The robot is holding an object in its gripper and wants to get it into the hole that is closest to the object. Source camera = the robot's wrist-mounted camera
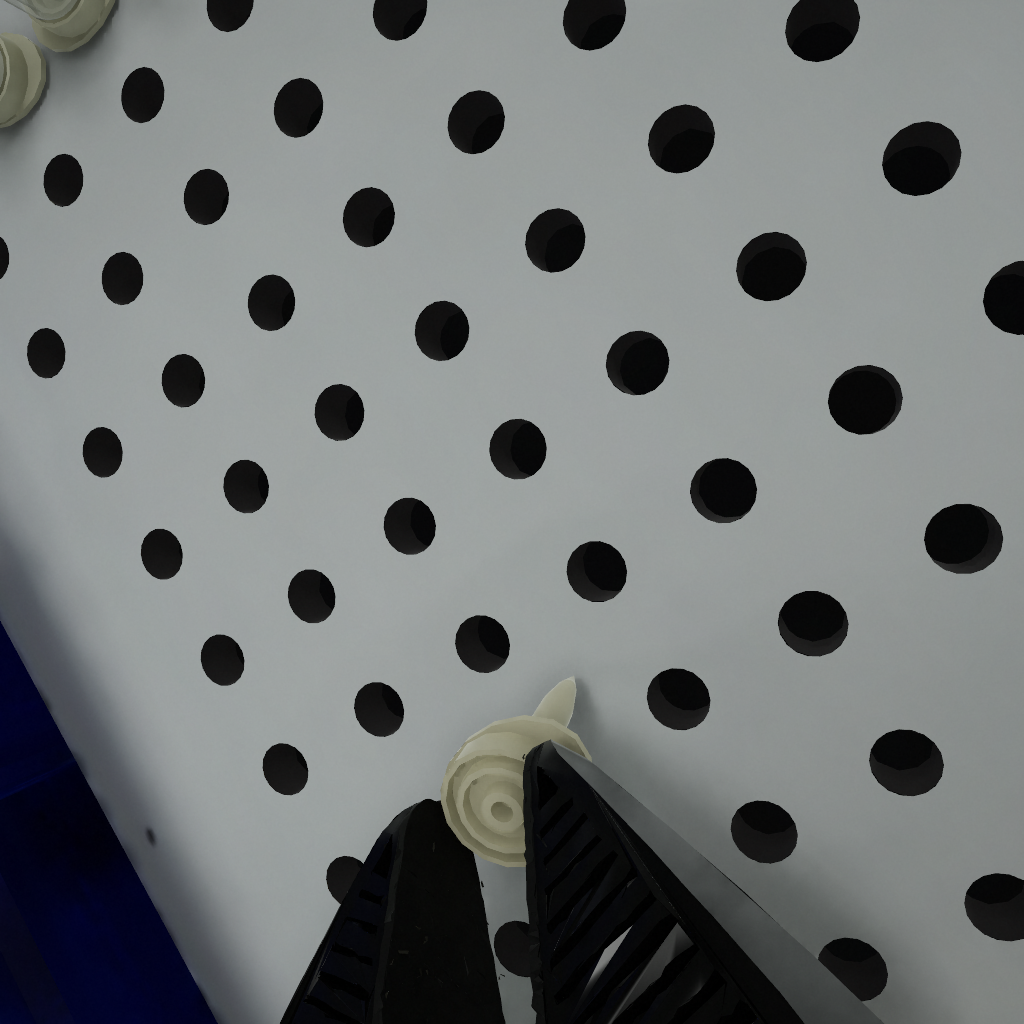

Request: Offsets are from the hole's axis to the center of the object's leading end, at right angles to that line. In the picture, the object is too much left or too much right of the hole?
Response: Too much left

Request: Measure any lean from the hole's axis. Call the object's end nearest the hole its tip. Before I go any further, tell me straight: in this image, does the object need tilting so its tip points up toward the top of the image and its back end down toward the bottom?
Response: No

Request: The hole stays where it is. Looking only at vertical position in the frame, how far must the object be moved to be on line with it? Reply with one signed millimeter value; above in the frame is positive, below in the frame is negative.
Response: +17.0 mm
